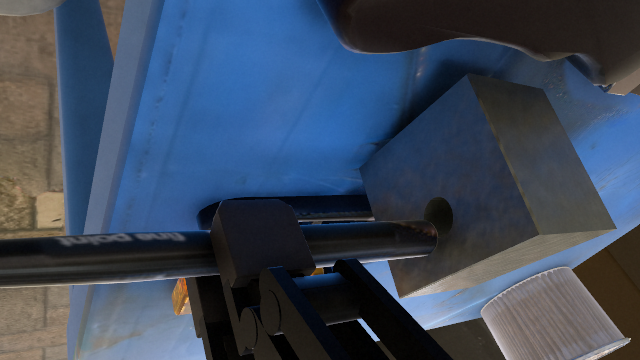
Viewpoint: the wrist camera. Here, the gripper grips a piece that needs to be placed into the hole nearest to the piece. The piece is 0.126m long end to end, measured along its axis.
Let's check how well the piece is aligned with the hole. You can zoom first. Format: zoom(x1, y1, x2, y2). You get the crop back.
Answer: zoom(320, 160, 480, 320)
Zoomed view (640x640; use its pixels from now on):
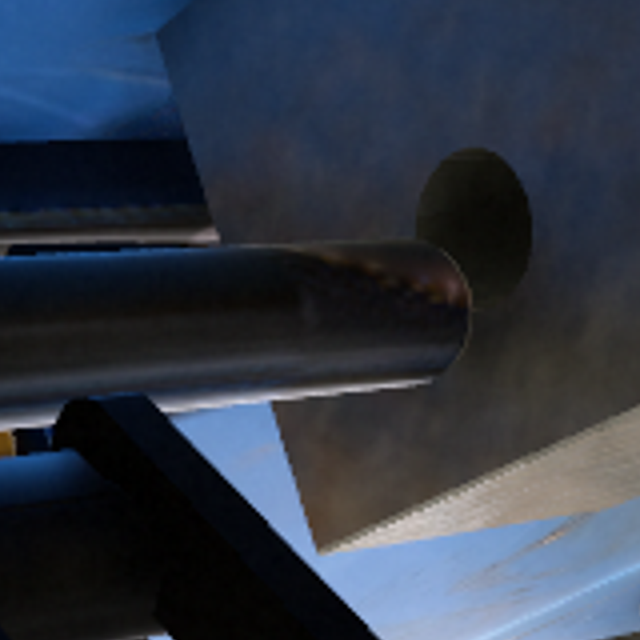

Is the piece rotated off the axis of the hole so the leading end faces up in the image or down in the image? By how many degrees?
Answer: 1° down

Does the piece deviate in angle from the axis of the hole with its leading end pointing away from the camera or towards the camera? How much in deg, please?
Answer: 0°

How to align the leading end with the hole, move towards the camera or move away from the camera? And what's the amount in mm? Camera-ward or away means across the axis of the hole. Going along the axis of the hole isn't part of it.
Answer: 3 mm towards

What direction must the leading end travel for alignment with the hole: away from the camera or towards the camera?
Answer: towards
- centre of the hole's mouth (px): [471, 228]
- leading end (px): [430, 310]
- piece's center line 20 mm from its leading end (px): [228, 321]
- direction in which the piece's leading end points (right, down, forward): [0.84, 0.03, 0.55]
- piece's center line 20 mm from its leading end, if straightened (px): [228, 324]
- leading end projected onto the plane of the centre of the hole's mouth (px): [451, 308]
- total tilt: 1°
